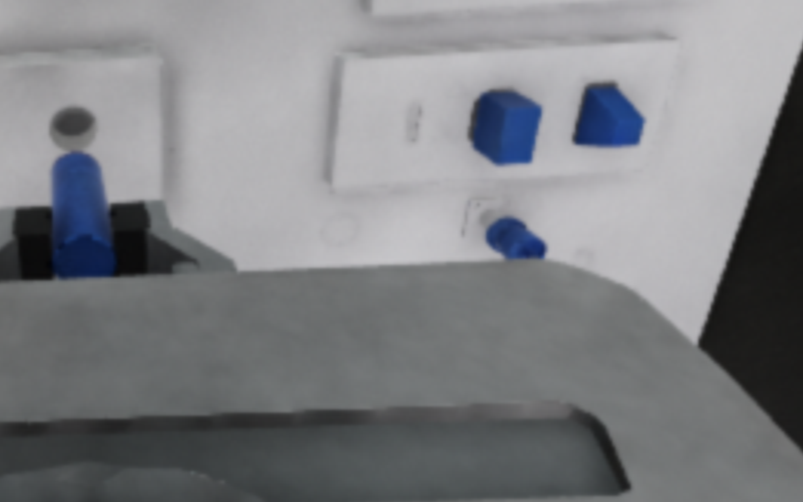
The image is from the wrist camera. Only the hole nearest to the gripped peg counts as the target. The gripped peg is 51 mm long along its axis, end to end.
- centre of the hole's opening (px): (73, 129)
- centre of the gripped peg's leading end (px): (76, 173)
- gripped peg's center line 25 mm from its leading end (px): (79, 212)

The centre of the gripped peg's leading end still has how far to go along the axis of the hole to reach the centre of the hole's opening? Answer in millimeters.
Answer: Unclear at this size: probably 17 to 43 mm. A closer look would help.
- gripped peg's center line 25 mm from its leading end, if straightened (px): (79, 213)
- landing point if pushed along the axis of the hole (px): (72, 134)
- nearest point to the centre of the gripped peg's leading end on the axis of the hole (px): (76, 167)

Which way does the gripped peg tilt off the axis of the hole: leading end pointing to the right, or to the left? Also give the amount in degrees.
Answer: 0°
